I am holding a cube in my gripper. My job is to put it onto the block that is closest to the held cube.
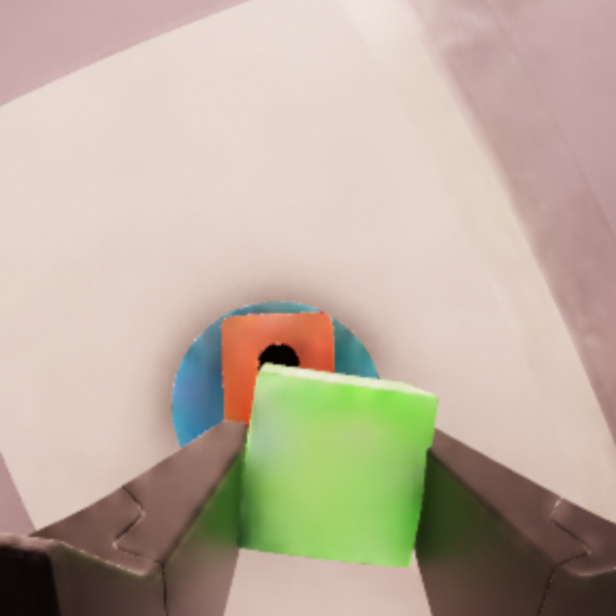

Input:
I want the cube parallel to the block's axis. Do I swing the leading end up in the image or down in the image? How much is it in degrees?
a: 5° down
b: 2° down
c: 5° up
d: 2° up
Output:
b

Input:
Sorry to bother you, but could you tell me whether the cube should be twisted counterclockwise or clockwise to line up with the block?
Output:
Counterclockwise

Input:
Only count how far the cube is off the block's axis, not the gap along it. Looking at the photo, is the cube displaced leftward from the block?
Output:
No

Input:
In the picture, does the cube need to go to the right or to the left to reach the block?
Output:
It needs to go to the left.

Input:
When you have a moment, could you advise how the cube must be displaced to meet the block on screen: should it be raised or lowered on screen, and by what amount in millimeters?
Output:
Raised, 4.4 mm

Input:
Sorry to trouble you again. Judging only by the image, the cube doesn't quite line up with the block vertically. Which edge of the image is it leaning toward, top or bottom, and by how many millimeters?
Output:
Bottom, 4.4 mm

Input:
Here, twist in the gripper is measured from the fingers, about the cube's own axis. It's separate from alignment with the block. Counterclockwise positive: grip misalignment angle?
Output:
-6°

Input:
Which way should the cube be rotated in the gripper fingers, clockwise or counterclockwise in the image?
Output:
Counterclockwise

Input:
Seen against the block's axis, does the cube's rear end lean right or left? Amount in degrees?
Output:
Left, 1°
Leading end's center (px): (324, 444)
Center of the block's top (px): (280, 408)
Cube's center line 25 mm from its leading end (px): (334, 472)
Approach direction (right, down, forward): [-0.02, 0.12, 0.99]
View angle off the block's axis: 5°
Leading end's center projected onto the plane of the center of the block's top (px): (315, 427)
